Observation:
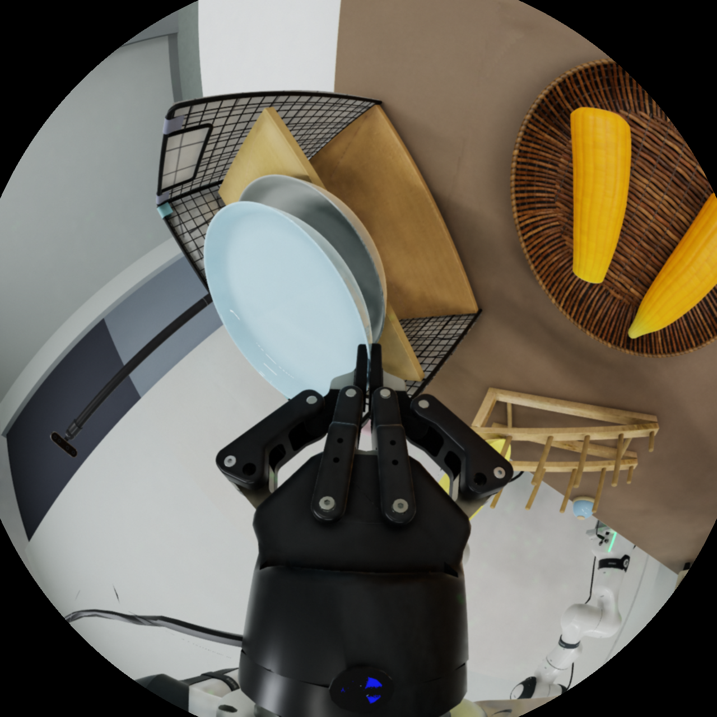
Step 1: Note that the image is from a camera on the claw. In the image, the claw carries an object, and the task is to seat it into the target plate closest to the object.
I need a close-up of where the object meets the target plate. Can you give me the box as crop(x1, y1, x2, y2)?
crop(160, 80, 500, 420)
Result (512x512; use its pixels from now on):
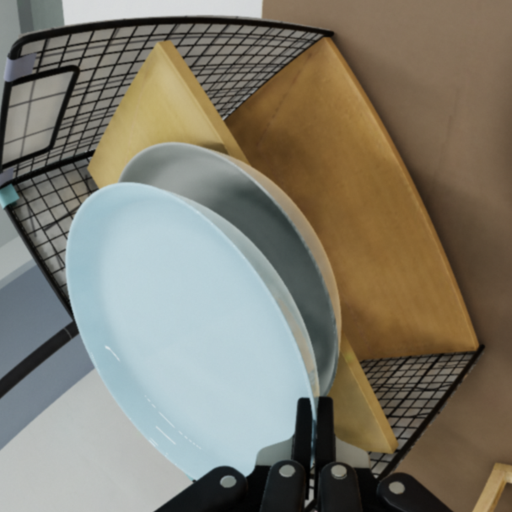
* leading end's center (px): (192, 343)
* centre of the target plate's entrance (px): (203, 295)
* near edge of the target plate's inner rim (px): (293, 228)
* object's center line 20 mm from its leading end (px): (165, 361)
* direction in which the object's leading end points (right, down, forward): [0.56, -0.57, 0.60]
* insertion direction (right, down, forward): [0.60, -0.64, 0.48]
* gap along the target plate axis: 27 mm
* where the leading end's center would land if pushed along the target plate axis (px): (228, 316)
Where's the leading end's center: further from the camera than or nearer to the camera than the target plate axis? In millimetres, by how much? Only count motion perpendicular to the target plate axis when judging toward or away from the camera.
nearer, 9 mm
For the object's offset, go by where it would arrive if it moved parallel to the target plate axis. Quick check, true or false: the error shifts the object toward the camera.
True
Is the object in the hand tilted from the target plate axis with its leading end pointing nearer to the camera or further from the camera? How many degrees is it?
further, 7°
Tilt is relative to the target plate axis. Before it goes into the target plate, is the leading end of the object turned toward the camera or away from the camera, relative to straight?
away
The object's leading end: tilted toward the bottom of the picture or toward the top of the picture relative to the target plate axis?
down
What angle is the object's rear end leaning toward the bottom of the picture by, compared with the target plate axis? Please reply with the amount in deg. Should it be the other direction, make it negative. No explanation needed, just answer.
-4
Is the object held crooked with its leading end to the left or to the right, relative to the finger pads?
right
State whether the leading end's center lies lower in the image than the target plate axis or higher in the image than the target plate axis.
lower
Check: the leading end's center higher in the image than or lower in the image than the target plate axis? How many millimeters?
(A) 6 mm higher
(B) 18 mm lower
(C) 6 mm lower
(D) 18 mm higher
B
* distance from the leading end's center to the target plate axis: 20 mm
